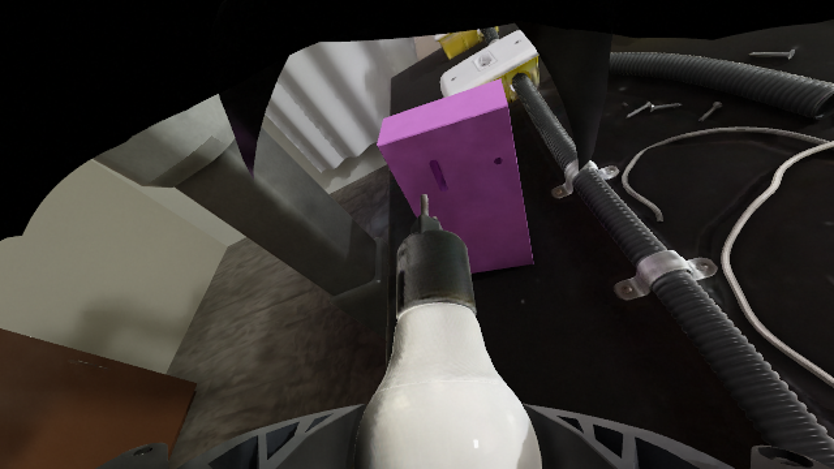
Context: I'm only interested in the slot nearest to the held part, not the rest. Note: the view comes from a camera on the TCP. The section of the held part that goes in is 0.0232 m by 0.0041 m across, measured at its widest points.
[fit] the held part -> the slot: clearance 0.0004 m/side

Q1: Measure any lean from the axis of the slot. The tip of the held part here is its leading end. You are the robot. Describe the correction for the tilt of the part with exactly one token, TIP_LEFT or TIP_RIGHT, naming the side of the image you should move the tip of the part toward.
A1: TIP_RIGHT

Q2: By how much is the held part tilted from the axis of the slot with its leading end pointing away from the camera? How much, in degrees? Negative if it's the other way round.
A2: -2

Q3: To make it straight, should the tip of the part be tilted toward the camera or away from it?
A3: The tip should be tilted 2° away from the camera.

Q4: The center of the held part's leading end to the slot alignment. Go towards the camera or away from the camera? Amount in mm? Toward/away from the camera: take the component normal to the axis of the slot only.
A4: 5 mm towards

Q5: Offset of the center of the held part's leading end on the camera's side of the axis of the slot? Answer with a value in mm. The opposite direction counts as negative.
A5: -5

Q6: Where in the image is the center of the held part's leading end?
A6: (429, 207)

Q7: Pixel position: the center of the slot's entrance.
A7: (438, 176)

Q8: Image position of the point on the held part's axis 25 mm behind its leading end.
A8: (431, 244)

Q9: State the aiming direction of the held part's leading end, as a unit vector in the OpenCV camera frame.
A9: [-0.03, -0.79, 0.61]

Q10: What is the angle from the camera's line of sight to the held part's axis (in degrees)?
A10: 47

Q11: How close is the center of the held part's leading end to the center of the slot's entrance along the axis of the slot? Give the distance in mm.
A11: 20 mm

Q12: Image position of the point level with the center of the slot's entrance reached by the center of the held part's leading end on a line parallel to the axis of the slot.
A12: (430, 183)
